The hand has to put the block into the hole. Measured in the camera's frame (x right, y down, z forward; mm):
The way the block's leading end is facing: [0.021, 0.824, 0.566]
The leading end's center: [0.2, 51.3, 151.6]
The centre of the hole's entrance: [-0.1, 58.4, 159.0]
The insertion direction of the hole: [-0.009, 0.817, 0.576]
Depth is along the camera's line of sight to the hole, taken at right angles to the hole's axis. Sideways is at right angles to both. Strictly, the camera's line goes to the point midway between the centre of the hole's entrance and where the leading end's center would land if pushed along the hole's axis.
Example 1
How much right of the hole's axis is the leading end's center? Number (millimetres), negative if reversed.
0

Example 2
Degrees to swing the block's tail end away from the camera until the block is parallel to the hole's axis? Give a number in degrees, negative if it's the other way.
-1

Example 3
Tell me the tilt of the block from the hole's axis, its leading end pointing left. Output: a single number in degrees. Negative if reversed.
-2

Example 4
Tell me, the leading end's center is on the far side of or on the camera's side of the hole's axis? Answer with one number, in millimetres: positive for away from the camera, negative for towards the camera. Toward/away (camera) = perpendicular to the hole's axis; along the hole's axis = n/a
-2
